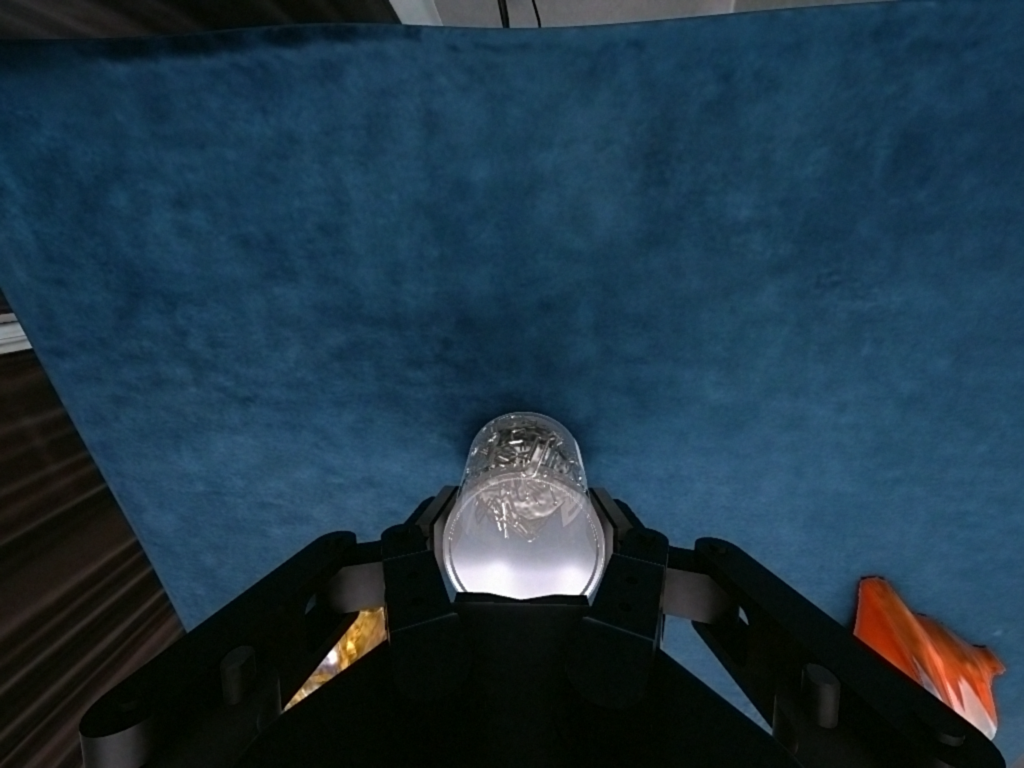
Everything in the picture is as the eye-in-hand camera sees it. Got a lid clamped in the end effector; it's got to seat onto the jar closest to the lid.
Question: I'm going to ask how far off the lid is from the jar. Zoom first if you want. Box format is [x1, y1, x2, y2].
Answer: [410, 420, 660, 670]
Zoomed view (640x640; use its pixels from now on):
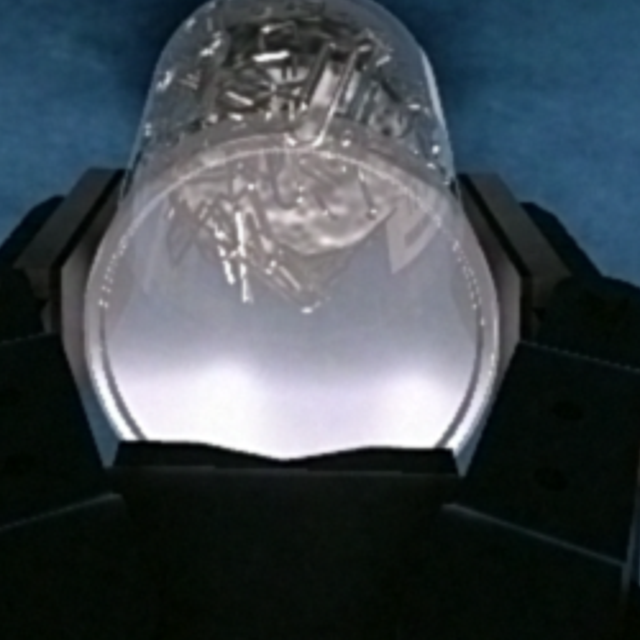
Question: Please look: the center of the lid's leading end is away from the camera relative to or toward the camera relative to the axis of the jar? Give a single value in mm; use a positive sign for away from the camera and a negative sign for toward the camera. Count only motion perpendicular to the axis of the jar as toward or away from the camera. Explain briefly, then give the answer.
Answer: Leading end at (290, 301), jar at (289, 226)
Gap along the axis ≈ 12.0 mm
Pushed straight on, it lands at (291, 242)
Its miss has a component of 15.4 px away from the camera
Scale that way ≈ 4.99 px/mm
Offset = 15.4 / 4.99 = 3.1 mm
So: 3.1
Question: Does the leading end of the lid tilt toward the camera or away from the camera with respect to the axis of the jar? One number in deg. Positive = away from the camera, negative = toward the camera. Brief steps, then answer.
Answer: Leading end at (290, 301)
10 mm back along its center line: (289, 339)
If it were straight, that would be at (289, 359)
The difference has a component of 16.6 px toward the camera
At about 5.45 px/mm, that's 16.6 / 5.45 = 3.0 mm
Its tail end leans asin(3.0 / 10) = 17° that way, so its leading end points away from the camera
So: 17
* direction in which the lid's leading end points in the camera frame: [0.05, -0.08, 1.00]
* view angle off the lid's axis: 28°
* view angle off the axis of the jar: 42°
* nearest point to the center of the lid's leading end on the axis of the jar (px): (288, 285)
